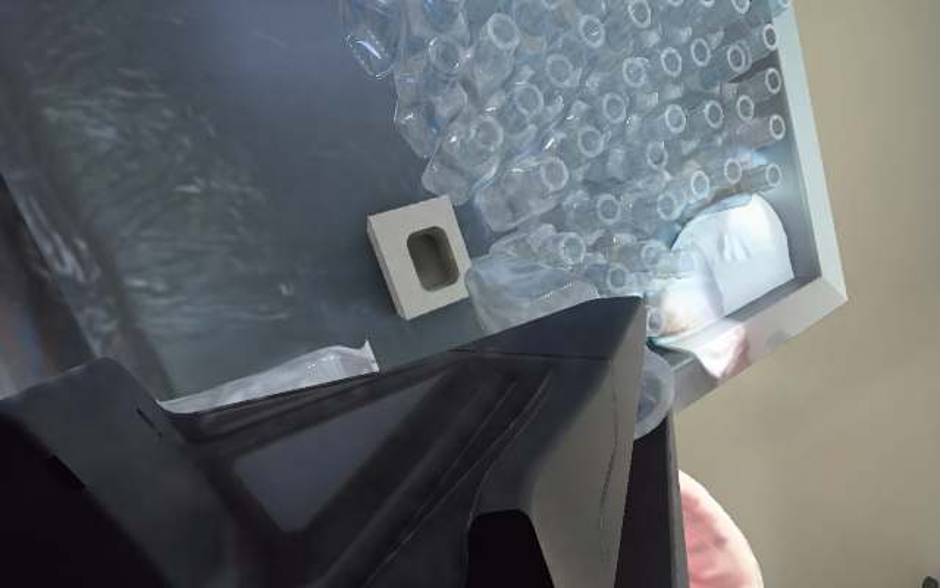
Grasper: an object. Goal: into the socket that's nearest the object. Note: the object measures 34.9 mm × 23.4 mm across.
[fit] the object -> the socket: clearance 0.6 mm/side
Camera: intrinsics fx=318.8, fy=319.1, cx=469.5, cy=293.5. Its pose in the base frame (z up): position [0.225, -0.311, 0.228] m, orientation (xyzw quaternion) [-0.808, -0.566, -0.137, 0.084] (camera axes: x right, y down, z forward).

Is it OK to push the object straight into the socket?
No. Swing the object's rear end 6 degrees to the right and 11 degrees toward the top of the picture, pivoting on its leading end. Roll it 5 degrees clockwise, as seen from its rear end. Shift the object 15 mm to the left and 20 mm toward the top of the picture. Then push it straight in.
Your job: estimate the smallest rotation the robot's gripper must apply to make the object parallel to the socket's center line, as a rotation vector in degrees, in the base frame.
[-9, -9, 0]
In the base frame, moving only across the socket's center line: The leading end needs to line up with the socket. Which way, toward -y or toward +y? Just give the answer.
-y
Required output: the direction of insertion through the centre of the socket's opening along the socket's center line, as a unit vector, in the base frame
[0.00, 0.00, -1.00]
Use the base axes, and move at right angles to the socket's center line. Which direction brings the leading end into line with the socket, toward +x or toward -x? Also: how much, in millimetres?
-x, 24 mm
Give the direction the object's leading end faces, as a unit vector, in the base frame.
[-0.15, 0.16, -0.98]
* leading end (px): (498, 296)
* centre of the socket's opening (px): (433, 259)
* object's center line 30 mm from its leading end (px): (525, 317)
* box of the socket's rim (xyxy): [406, 226, 459, 292]
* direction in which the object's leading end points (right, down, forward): [-0.21, -0.22, 0.95]
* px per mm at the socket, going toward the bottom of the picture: 1.7
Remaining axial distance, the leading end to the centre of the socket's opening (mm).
Unclear from nearly end-on: probably 44 to 64 mm. A look from the side would help.
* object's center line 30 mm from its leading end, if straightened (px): (534, 299)
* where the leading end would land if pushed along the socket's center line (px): (458, 293)
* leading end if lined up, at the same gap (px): (464, 246)
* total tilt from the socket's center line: 13 degrees
